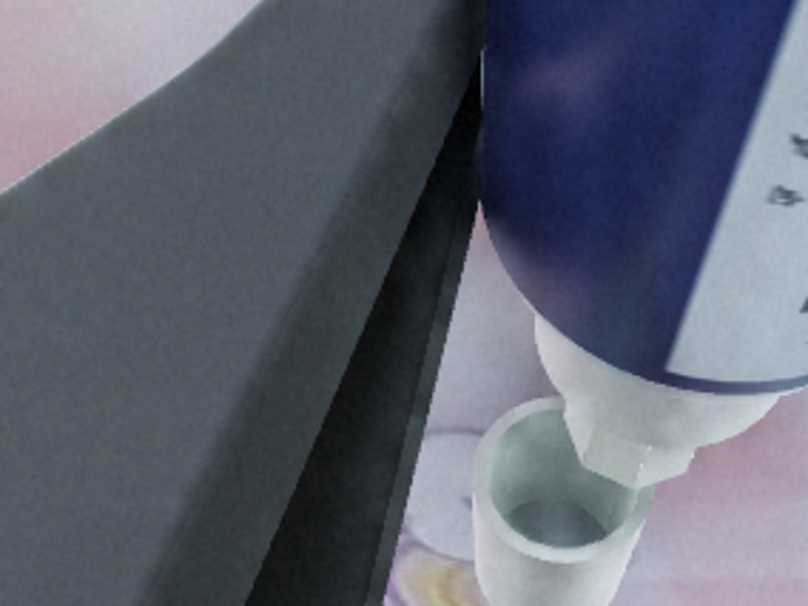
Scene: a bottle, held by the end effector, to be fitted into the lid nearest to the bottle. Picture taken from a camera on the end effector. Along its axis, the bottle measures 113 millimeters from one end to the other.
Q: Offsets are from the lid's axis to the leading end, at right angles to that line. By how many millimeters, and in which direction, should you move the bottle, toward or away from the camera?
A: 4.1 mm toward the camera

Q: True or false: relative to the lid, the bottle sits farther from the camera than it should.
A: True

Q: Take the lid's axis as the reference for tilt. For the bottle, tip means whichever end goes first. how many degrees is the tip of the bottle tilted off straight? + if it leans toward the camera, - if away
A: -6.6°

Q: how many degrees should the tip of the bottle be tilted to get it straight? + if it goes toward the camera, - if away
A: +6.6°

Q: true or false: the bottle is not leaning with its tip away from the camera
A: false

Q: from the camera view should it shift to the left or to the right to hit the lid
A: to the left

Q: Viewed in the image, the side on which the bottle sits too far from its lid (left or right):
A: Right

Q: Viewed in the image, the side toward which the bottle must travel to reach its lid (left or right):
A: Left
